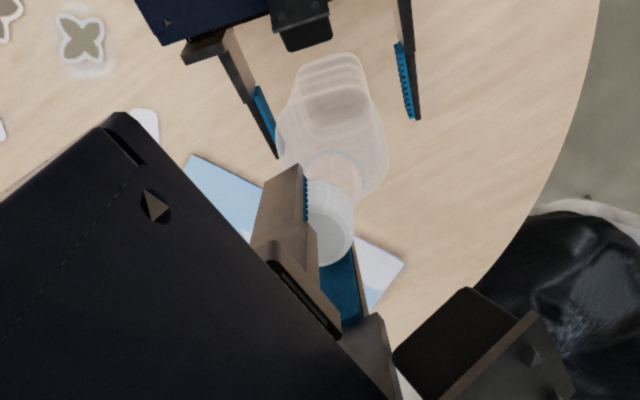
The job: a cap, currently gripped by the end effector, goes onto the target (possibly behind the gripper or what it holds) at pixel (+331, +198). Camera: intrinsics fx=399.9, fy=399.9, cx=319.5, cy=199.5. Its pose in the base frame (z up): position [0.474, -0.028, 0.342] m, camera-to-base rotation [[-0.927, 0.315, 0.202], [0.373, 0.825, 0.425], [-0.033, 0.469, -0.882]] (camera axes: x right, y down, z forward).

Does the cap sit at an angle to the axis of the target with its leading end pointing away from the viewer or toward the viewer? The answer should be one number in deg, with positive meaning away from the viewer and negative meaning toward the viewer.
-6

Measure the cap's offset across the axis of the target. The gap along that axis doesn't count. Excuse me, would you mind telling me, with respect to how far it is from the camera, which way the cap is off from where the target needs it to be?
Too far from the camera

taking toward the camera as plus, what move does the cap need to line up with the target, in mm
+3 mm

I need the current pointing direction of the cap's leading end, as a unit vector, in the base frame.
[-0.05, -0.09, -0.99]

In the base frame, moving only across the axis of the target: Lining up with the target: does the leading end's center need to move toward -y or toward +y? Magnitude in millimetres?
0 mm

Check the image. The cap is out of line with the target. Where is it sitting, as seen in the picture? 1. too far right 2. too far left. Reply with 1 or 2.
2

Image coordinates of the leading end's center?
(315, 207)

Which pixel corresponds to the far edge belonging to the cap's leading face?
(314, 236)

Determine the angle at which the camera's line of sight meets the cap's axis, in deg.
35°

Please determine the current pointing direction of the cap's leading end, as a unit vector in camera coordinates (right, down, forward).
[0.05, -0.55, 0.83]

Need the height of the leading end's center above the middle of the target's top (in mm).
4 mm

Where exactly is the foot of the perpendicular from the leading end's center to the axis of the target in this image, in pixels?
(331, 203)

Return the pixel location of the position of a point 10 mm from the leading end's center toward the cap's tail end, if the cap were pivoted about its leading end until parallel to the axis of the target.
(314, 219)

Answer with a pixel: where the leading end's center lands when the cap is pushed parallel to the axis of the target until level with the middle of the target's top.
(315, 203)

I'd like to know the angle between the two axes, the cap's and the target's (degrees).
6°
